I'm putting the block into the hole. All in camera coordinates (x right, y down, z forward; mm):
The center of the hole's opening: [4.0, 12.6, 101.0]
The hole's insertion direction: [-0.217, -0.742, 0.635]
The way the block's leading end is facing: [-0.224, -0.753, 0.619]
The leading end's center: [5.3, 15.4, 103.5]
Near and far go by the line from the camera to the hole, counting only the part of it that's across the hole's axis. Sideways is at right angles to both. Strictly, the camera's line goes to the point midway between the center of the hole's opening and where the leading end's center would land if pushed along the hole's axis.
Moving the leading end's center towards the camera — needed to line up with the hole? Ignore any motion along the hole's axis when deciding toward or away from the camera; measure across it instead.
yes
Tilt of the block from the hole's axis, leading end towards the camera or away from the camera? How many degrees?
towards, 1°
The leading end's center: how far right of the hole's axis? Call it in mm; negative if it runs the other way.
0
